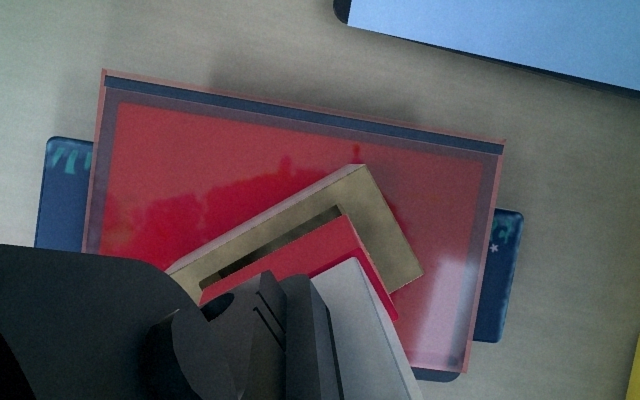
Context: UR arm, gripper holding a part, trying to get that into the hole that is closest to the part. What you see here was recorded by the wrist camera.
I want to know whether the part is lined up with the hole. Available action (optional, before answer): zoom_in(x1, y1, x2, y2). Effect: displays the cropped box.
zoom_in(150, 50, 500, 400)
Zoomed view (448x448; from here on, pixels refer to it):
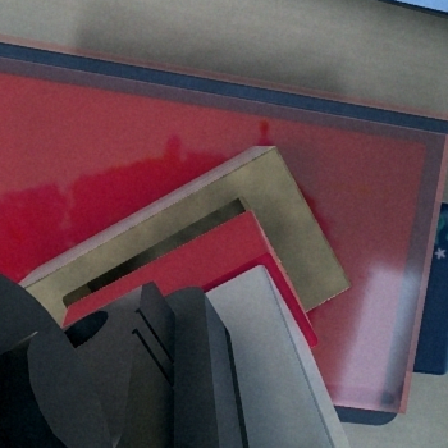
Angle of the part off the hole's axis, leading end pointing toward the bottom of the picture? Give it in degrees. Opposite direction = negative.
-12
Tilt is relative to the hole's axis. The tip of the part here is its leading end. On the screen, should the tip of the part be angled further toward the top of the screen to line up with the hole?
No
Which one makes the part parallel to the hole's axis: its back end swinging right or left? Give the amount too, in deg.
1° left
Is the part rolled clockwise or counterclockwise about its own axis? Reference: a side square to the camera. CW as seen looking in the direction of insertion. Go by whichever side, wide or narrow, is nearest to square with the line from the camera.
counterclockwise
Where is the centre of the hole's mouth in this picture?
[177, 289]
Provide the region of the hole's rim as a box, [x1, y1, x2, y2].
[60, 194, 291, 383]
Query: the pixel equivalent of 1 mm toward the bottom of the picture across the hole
5.2
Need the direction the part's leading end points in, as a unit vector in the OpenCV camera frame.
[-0.08, -0.28, 0.96]
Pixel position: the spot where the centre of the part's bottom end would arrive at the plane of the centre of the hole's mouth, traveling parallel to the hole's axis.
[180, 289]
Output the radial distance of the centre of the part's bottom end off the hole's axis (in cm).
0.07
